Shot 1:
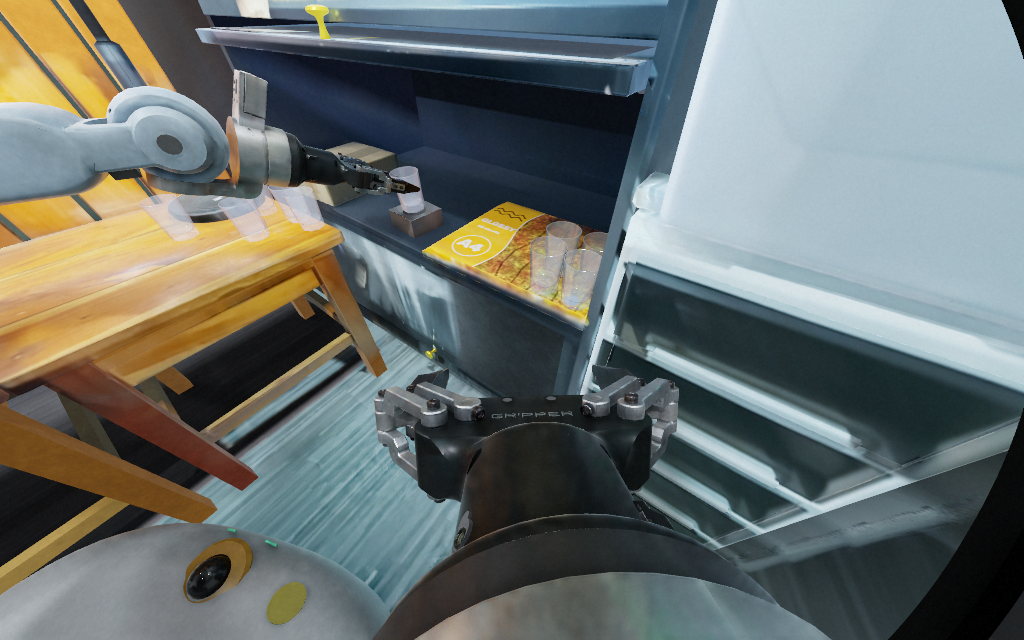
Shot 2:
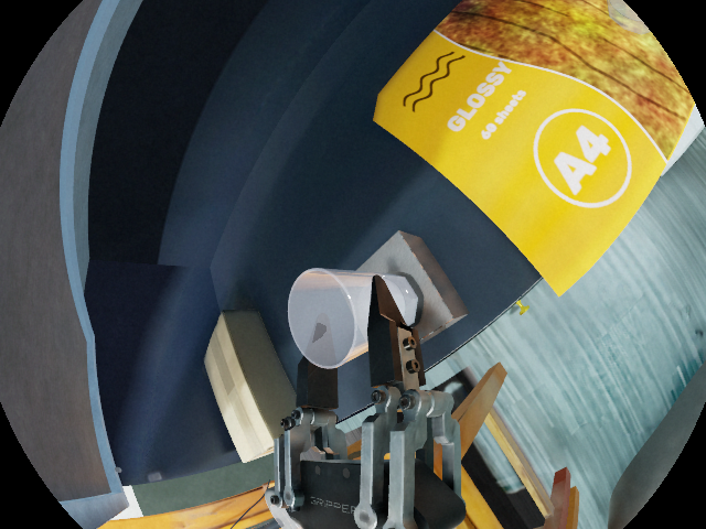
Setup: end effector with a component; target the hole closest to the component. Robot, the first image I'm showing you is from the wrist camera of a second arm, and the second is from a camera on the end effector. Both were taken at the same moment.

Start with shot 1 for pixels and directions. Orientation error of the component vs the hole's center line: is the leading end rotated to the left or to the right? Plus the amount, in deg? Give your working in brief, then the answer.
Leading end at (414,208)
50 mm back along its center line: (406,182)
If it were straight, that would be at (408,182)
The difference has a component of 2.0 px to the left
At about 0.56 px/mm, that's 2.0 / 0.56 = 3.6 mm
Its back end leans asin(3.6 / 50) = 4° that way, so its leading end points to the right
So: right, 4°
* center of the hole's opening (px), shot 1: (414,210)
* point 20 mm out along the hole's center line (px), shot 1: (412,200)
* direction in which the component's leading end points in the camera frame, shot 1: [0.05, 0.68, 0.73]
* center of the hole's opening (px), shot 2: (395,302)
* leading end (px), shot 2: (392,302)
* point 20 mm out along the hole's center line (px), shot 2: (378,304)
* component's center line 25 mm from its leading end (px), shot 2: (371,307)
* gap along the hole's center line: 3.5 mm
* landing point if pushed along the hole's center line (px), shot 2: (395,302)
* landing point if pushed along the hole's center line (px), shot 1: (414,210)
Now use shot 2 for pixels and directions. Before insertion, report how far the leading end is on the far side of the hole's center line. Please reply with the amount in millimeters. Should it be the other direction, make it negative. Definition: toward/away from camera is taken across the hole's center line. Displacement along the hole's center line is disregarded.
-0.2
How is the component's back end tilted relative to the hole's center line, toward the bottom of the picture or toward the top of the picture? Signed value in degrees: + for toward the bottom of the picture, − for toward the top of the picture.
4
